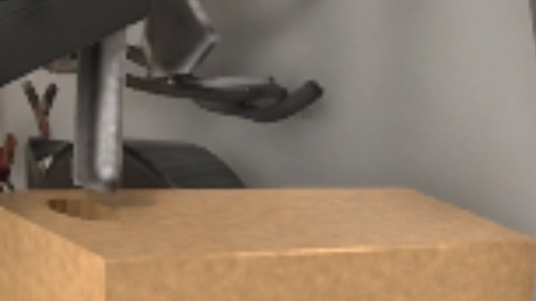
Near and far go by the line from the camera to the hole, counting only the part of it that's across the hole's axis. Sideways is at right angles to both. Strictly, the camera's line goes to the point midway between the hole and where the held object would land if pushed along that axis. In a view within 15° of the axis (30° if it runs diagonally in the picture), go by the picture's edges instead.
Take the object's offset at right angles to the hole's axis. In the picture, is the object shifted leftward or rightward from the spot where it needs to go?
It's shifted rightward.
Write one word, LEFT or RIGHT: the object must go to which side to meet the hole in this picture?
LEFT
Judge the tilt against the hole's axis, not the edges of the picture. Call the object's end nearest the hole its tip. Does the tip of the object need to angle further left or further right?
Further right
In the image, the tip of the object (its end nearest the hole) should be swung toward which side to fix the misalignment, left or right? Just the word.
right
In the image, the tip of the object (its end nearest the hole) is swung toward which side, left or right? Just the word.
left
